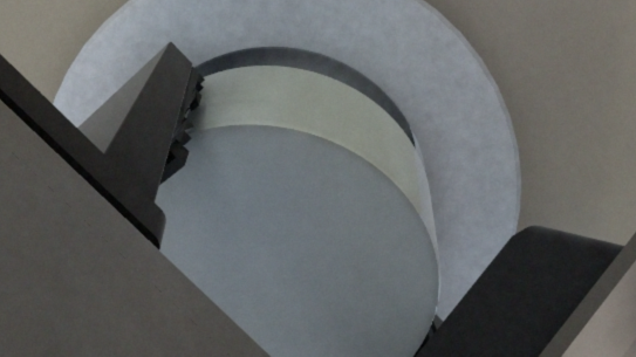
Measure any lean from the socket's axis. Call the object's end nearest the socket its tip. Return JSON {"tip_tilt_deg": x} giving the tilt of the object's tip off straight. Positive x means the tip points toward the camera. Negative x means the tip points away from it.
{"tip_tilt_deg": 11}
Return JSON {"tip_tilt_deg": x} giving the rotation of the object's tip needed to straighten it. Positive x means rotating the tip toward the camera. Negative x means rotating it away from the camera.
{"tip_tilt_deg": -11}
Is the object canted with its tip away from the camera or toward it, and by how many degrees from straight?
Tip toward the camera, 11°
